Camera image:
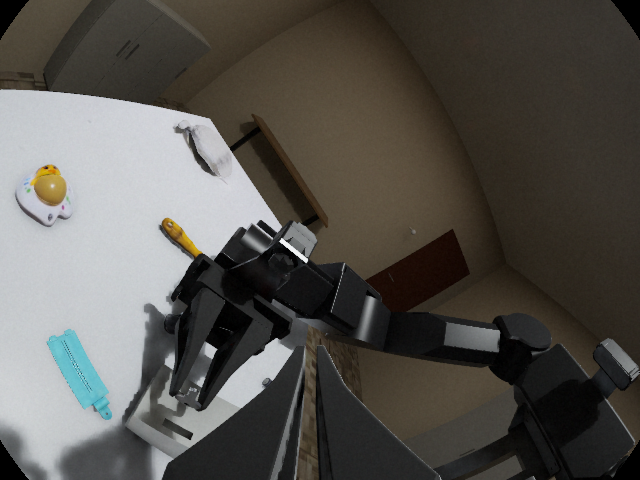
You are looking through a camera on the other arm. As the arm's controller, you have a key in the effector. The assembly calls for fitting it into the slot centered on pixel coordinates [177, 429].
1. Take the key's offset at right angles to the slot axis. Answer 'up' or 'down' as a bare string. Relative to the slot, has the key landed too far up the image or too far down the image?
up
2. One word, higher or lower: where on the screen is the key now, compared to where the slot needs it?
higher
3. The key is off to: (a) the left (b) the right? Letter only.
a
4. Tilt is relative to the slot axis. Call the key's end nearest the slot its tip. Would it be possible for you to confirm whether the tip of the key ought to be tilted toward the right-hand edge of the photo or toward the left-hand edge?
It ought to be tilted toward the left-hand edge.
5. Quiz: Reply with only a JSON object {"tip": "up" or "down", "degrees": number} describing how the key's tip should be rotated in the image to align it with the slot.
{"tip": "down", "degrees": 14.1}
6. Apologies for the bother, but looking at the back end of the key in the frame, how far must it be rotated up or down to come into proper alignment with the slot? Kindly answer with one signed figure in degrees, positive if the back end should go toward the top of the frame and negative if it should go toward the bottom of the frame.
+14.1°
